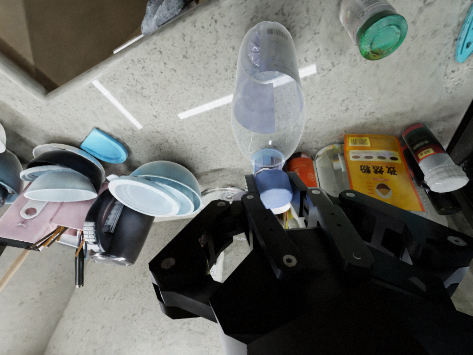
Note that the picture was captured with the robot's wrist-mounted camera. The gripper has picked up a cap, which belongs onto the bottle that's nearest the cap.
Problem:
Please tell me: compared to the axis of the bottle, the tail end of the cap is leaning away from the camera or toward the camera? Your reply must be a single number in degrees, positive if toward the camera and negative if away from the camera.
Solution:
4.0

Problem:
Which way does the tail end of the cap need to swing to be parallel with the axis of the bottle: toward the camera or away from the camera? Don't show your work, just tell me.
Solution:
away

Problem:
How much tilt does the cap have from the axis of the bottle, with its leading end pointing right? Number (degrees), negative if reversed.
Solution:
-8.4

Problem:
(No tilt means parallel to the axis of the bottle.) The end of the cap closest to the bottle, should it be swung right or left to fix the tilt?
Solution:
It should be swung right.

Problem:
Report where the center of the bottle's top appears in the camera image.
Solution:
(268, 176)

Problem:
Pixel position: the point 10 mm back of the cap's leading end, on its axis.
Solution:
(272, 190)

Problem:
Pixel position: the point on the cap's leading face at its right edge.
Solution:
(288, 178)

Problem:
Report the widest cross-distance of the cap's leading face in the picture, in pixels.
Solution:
36

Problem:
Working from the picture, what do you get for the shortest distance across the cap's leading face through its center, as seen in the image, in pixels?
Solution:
22

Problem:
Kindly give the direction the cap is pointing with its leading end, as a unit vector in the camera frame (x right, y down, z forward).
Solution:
[-0.06, -0.76, 0.65]

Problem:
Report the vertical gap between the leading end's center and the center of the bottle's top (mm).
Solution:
3.6

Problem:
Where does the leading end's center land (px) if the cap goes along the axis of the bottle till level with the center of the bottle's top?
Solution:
(270, 177)
